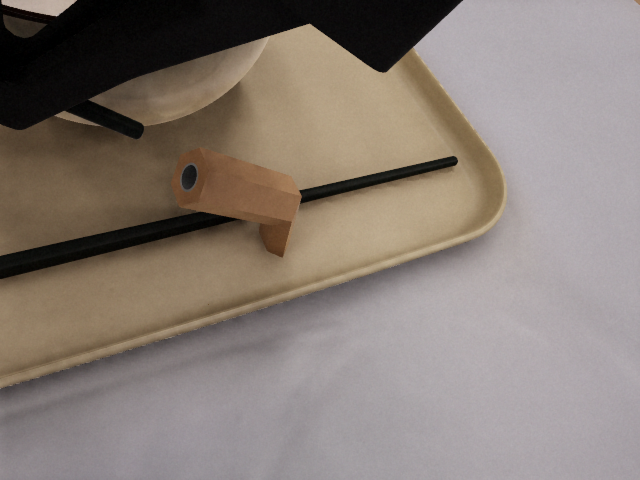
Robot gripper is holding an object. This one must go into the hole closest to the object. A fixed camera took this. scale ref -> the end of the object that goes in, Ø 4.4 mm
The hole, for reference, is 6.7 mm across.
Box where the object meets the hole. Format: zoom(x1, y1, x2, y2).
zoom(60, 100, 200, 240)
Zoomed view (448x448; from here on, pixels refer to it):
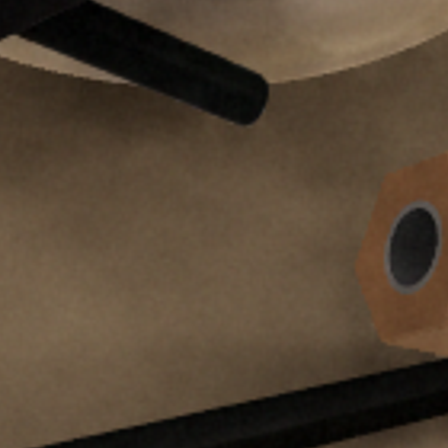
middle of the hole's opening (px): [412, 247]
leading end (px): [261, 104]
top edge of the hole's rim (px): [423, 208]
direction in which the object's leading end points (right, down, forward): [0.72, 0.26, 0.65]
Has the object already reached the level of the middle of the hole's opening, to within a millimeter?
no
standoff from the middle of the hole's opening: 14 mm
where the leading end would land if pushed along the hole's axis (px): [416, 153]
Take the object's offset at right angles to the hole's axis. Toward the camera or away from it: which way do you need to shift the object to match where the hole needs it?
Toward
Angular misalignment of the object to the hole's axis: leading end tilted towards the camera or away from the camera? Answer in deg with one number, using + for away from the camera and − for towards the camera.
-10
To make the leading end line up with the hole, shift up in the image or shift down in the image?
down
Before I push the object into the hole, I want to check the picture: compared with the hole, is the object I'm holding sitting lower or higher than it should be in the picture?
higher
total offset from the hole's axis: 8 mm
